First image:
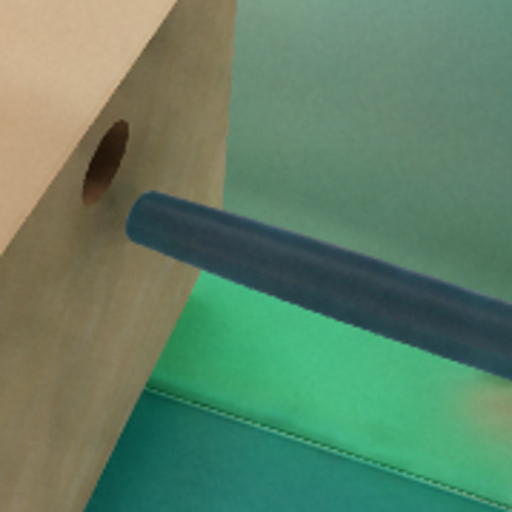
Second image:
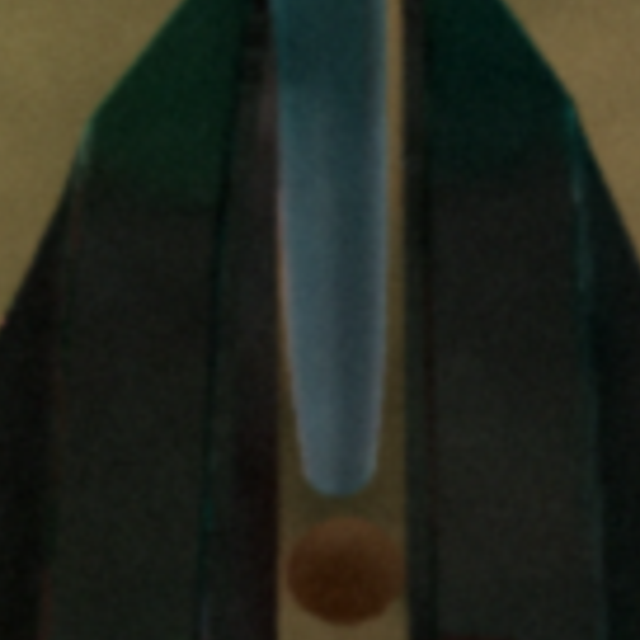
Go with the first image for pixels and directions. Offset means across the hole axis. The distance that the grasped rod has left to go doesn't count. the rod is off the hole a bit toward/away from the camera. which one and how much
away, 5 mm

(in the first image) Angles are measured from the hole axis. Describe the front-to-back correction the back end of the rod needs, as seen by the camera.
Leaning toward the camera

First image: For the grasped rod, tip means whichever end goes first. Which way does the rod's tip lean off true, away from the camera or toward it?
Toward

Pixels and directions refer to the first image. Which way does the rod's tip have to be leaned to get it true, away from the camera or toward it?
Away

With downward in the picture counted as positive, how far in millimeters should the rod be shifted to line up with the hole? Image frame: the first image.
-3 mm
